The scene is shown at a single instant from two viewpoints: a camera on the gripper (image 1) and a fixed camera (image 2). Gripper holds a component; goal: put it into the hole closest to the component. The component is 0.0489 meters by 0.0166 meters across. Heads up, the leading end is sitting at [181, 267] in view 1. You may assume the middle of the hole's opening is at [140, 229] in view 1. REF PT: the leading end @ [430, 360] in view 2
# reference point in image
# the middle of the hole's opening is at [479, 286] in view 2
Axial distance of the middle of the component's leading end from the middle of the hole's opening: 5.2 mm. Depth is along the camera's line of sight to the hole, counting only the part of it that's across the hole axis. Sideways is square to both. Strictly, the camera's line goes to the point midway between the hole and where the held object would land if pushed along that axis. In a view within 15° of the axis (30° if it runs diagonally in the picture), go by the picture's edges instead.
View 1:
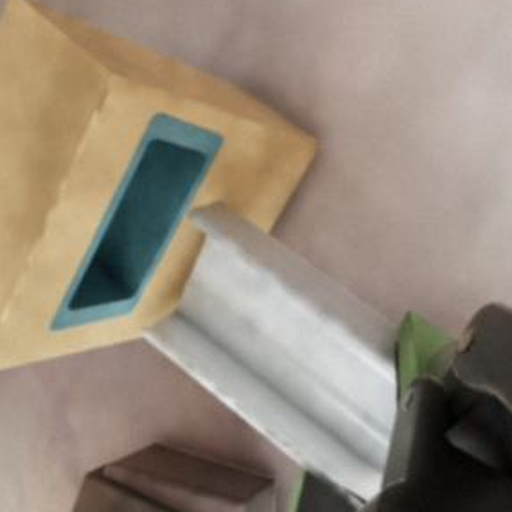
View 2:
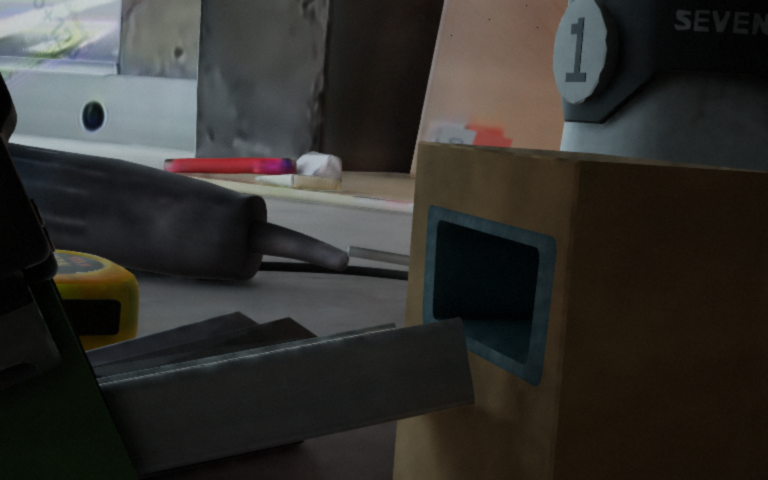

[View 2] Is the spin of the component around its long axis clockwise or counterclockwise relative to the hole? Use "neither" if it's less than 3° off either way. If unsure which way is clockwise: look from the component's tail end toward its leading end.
counterclockwise
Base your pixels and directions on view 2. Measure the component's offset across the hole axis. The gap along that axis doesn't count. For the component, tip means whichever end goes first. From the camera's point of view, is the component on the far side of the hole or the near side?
The far side
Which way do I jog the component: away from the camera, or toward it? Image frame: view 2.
toward
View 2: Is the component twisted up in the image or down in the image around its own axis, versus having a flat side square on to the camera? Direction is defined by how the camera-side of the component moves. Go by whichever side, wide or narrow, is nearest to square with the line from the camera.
down
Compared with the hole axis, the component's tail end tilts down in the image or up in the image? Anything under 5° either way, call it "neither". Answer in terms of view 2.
down
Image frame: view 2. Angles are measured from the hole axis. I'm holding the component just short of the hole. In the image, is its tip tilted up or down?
Up
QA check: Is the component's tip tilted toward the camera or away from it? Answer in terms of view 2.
The tip is tilted 2° toward the camera.
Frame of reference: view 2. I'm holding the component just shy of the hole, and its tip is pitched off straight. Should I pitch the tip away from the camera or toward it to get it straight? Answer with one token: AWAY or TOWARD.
AWAY
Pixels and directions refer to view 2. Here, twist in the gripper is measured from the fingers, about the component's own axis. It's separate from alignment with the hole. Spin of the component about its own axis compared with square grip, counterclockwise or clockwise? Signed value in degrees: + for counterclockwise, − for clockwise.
11
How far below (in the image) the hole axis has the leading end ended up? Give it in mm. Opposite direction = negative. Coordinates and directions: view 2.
15
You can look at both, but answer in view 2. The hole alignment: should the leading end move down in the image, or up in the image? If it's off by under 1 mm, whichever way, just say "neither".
up
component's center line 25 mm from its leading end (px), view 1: [244, 316]
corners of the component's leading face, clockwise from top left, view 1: [188, 209], [225, 196], [175, 312], [138, 335]
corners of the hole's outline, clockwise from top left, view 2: [438, 218], [539, 248], [529, 368], [430, 316]
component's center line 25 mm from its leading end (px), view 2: [312, 383]
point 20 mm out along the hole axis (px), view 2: [382, 283]
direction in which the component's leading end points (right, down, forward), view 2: [0.95, -0.16, 0.28]
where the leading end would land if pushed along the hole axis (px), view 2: [454, 360]
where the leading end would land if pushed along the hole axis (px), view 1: [170, 257]
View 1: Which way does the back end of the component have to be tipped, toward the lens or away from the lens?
Toward the lens
